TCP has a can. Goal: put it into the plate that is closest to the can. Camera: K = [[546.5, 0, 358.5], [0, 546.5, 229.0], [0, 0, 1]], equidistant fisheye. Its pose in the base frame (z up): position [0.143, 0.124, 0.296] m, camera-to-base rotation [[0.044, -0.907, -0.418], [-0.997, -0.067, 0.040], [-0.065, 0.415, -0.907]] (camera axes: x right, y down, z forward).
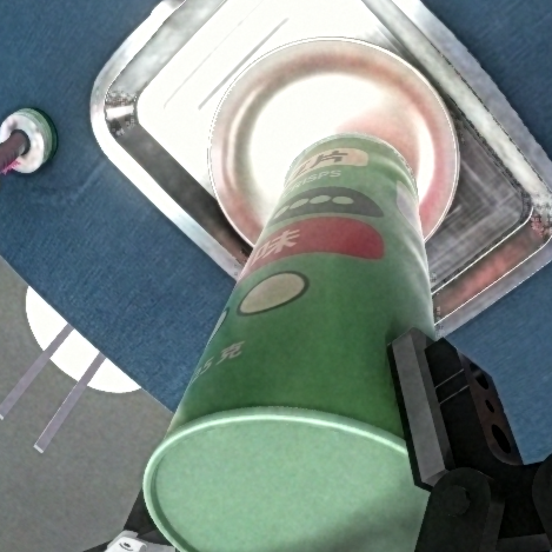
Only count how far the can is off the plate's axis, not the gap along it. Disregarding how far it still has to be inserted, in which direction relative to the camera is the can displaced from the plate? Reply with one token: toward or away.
away

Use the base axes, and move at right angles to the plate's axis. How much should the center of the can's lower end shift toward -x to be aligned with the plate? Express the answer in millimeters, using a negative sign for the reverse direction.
-13.1

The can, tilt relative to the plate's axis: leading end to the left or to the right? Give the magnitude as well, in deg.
1° left

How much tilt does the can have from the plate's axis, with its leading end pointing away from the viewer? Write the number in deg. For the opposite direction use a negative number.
1

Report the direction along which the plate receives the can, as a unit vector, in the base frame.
[0.00, 0.00, -1.00]

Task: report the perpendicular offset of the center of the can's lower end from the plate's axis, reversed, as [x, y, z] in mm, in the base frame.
[13.1, 12.7, 0.0]
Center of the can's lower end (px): [351, 197]
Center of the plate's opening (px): [330, 166]
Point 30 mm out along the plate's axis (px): [323, 184]
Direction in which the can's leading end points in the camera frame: [0.04, -0.40, 0.91]
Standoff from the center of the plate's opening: 11.5 mm
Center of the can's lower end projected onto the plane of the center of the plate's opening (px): [352, 190]
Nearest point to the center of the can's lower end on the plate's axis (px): [327, 172]
